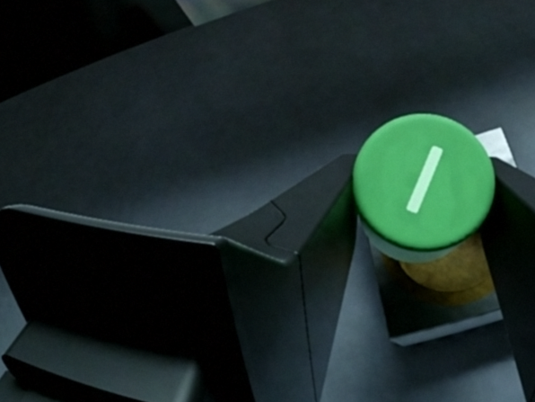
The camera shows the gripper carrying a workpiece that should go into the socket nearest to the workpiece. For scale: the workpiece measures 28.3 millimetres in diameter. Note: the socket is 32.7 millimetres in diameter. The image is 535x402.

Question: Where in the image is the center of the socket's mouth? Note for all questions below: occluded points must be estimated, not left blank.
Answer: [450, 235]
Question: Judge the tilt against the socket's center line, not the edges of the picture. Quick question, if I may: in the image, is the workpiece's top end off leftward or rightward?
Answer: It is off 9° rightward.
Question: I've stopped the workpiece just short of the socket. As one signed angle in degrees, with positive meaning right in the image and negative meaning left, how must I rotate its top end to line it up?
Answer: -9°
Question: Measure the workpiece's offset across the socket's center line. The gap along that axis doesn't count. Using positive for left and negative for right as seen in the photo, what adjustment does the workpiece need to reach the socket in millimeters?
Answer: -6.0 mm
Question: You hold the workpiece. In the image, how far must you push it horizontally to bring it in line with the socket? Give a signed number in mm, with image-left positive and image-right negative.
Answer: -6.0 mm
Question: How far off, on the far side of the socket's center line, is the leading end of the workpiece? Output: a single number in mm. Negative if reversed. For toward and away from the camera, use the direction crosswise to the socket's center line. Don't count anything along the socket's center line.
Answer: +4.0
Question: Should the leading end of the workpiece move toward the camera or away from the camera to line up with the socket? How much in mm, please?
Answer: Toward, 4.0 mm
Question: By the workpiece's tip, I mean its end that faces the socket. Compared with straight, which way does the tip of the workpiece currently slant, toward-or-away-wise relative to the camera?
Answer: Away from the camera
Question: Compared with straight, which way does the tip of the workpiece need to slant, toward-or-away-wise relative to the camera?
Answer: Toward the camera
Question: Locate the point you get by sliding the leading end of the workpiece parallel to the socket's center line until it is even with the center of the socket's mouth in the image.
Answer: [426, 230]
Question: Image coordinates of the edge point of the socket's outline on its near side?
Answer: [471, 287]
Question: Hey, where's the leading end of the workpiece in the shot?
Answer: [415, 207]
